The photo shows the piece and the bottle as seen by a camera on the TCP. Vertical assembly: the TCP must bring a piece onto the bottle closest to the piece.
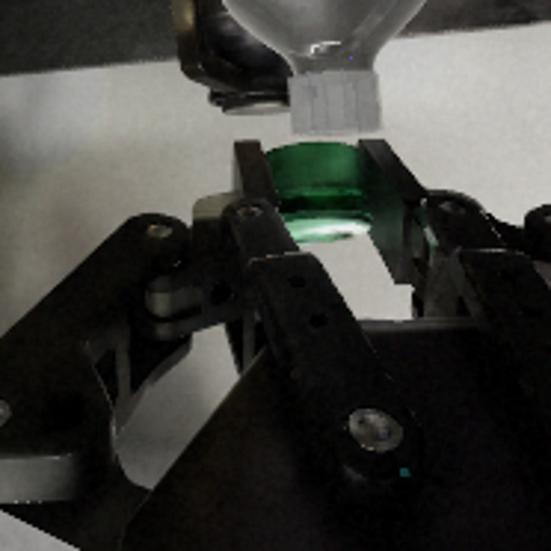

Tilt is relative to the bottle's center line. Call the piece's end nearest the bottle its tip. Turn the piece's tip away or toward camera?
toward
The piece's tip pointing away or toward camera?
away
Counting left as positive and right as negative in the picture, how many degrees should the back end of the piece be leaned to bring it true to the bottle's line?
3°
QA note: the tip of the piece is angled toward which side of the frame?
Left
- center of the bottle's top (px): (338, 133)
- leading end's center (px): (307, 160)
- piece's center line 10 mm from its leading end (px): (311, 195)
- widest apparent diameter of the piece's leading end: 111 px
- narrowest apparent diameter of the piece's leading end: 37 px
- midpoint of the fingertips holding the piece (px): (306, 172)
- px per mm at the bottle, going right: 3.7
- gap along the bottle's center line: 6.9 mm
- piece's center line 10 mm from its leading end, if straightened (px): (309, 197)
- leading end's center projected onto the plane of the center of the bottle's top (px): (305, 135)
